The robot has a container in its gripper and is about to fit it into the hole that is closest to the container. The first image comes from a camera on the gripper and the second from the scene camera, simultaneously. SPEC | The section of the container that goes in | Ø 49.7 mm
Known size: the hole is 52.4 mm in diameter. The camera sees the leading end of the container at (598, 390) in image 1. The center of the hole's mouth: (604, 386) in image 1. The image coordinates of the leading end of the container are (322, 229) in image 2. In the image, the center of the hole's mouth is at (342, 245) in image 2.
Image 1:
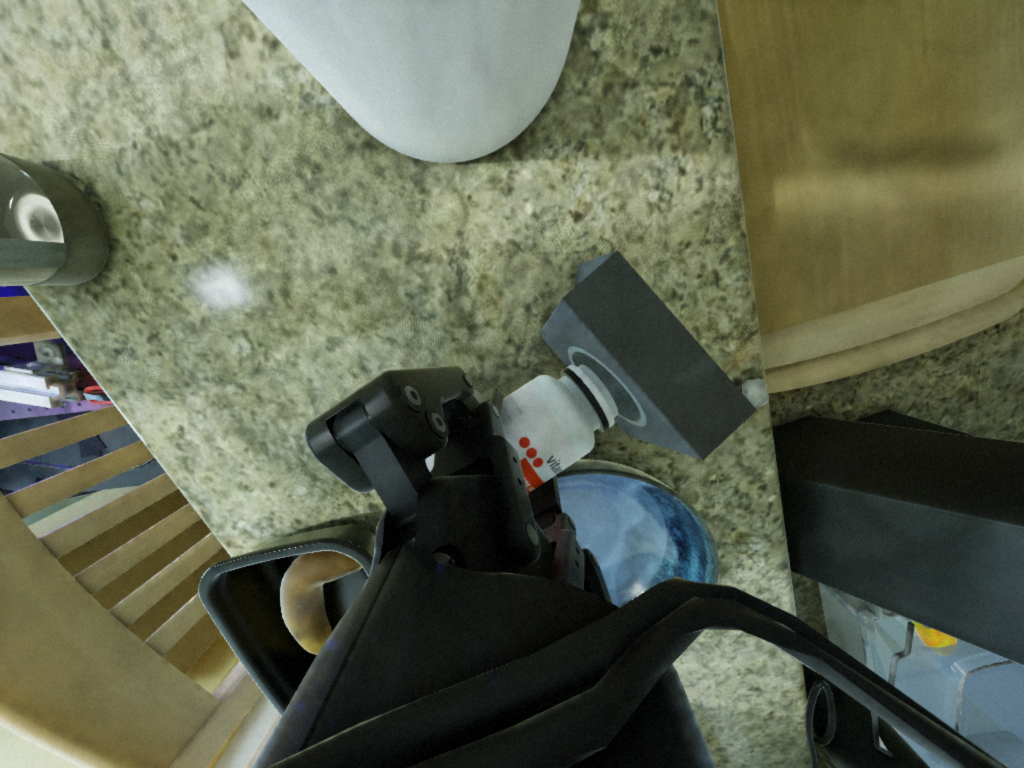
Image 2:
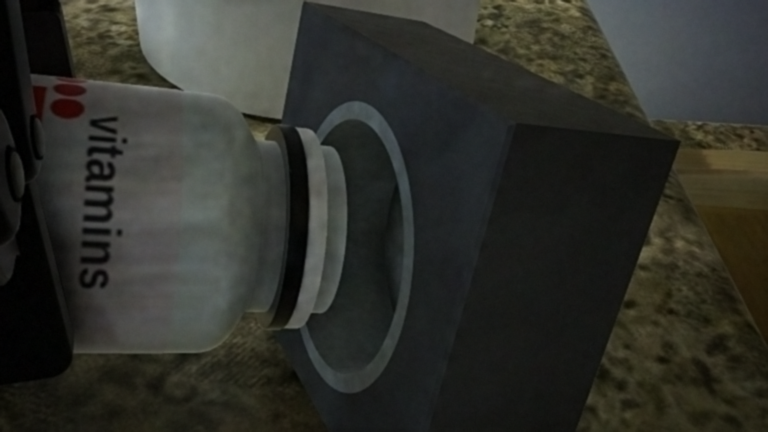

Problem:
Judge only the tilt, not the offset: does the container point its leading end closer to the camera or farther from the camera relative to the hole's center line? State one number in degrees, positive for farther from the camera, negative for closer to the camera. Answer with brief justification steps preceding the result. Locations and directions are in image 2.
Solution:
If it were straight, the container would be seen about 67° from end-on
It's seen about 75° from end-on
Its back end leans 75 - 67 = 8° farther from the camera, so its leading end points closer to the camera
Answer: -8
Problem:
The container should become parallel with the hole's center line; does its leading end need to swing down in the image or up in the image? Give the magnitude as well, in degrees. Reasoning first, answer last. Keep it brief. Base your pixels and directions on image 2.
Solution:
Leading end at (322, 229)
50 mm back along its center line: (59, 214)
If it were straight, that would be at (60, 220)
The difference has a component of 6.5 px up in the image
At about 5.56 px/mm, that's 6.5 / 5.56 = 1.2 mm
Its back end leans asin(1.2 / 50) = 1° that way, so its leading end points down in the image
Answer: up, 1°
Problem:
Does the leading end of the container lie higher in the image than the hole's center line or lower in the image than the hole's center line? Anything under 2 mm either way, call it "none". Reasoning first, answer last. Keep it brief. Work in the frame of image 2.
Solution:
Leading end at (322, 229), hole at (342, 245)
Gap along the axis ≈ 4.6 mm
Pushed straight in, it lands at (343, 230)
Its miss has a component of 15.9 px up in the image
Scale that way ≈ 4.84 px/mm
Offset = 15.9 / 4.84 = 3.3 mm
Answer: higher
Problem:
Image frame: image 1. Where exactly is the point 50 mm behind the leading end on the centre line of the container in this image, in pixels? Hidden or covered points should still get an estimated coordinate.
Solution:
(523, 439)
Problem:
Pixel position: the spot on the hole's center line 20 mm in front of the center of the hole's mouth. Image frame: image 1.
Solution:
(578, 410)
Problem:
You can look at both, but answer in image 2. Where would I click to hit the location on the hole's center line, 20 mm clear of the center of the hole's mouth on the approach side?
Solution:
(249, 243)
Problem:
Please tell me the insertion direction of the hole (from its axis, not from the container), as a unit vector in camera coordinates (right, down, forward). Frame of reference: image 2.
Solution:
[0.89, 0.04, 0.46]
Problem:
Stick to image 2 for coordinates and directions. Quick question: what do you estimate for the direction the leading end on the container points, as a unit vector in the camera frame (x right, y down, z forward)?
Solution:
[0.94, 0.06, 0.33]
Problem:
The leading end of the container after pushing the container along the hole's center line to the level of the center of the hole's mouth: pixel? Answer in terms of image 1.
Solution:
(604, 384)
